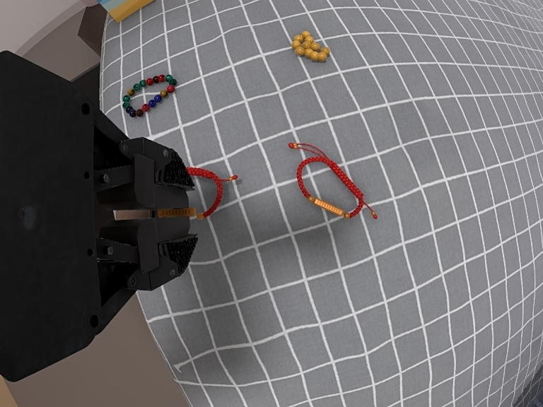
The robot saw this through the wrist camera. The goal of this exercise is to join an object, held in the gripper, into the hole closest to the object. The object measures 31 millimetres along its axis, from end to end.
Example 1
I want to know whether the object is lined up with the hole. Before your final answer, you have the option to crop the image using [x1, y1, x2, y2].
[120, 170, 220, 270]
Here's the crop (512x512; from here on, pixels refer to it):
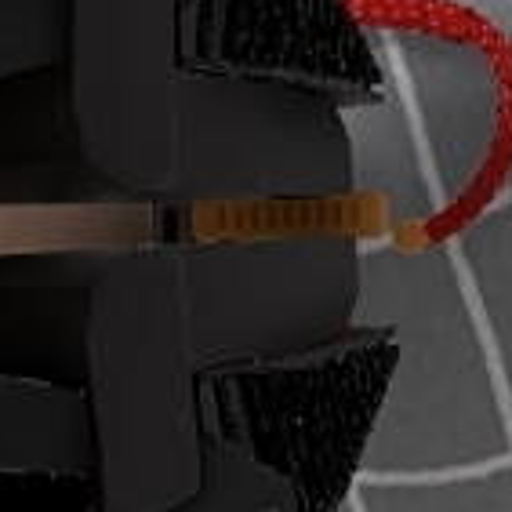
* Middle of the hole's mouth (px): (170, 234)
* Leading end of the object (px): (194, 219)
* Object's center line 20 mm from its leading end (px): (320, 216)
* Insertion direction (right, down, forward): [-1.00, 0.02, 0.03]
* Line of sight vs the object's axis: 82°
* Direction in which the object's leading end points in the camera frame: [-0.95, 0.02, -0.30]
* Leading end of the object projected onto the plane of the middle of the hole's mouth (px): (169, 219)
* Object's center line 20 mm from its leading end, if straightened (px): (311, 217)
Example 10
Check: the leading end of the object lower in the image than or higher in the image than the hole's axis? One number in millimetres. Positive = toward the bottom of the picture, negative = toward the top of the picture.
-2.3
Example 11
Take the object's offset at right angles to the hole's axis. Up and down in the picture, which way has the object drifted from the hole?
Up
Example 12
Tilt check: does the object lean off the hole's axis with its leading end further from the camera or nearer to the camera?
Nearer
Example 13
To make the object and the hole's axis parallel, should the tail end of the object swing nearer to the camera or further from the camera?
Nearer
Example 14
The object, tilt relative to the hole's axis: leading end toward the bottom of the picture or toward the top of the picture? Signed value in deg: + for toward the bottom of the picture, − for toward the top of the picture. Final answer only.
1
